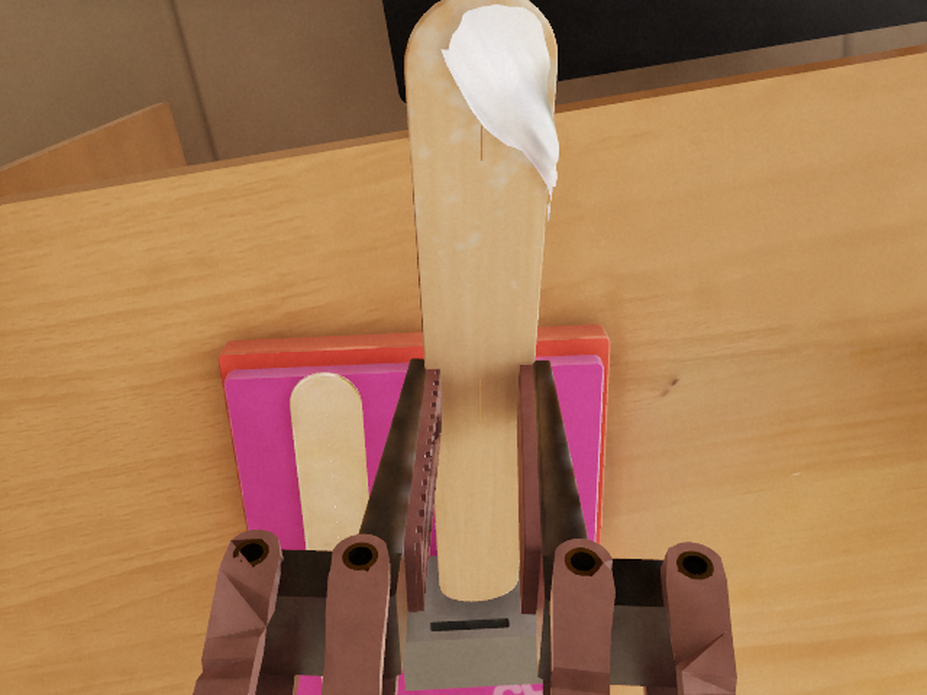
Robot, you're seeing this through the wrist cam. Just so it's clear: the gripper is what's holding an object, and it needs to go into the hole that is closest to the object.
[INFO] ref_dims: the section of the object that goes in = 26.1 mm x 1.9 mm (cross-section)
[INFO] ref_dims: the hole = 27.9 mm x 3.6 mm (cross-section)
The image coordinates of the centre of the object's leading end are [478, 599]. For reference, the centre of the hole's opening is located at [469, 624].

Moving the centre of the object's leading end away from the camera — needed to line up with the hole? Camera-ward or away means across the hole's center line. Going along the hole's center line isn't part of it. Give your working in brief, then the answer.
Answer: Leading end at [478, 599], hole at [469, 624]
Gap along the axis ≈ 13.9 mm
Pushed straight in, it lands at [478, 620]
Its miss has a component of 4.7 px away from the camera
Scale that way ≈ 2.62 px/mm
Offset = 4.7 / 2.62 = 1.8 mm
=> no
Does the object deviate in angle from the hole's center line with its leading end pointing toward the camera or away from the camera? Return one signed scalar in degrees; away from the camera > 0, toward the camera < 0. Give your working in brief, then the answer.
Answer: Leading end at [478, 599]
50 mm back along its center line: [480, 520]
If it were straight, that would be at [479, 509]
The difference has a component of 10.6 px toward the camera
At about 2.76 px/mm, that's 10.6 / 2.76 = 3.8 mm
Its tail end leans asin(3.8 / 50) = 4° that way, so its leading end points away from the camera
=> 4
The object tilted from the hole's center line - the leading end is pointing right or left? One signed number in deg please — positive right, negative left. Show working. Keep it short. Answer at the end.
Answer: Leading end at [478, 599]
50 mm back along its center line: [480, 520]
If it were straight, that would be at [479, 509]
The difference has a component of 0.7 px right
At about 3.36 px/mm, that's 0.7 / 3.36 = 0.2 mm
Its tail end leans asin(0.2 / 50) = 0° that way
=> 0
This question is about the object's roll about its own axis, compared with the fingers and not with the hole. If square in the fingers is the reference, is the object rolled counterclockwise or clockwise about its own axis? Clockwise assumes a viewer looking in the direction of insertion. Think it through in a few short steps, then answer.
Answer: Across its leading end, its midline runs from [460, 600] to [496, 597]
Square in the fingers, that would run from [460, 598] to [496, 599]
So it's rolled about 8° counterclockwise
=> counterclockwise
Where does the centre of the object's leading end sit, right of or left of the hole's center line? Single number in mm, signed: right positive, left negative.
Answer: 3.0
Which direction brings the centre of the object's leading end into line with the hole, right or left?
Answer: left
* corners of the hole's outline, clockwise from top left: [430, 622], [508, 618], [509, 627], [430, 631]
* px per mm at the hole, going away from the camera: 2.6
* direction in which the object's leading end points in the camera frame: [0.00, 0.69, 0.72]
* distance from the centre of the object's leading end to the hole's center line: 3.5 mm
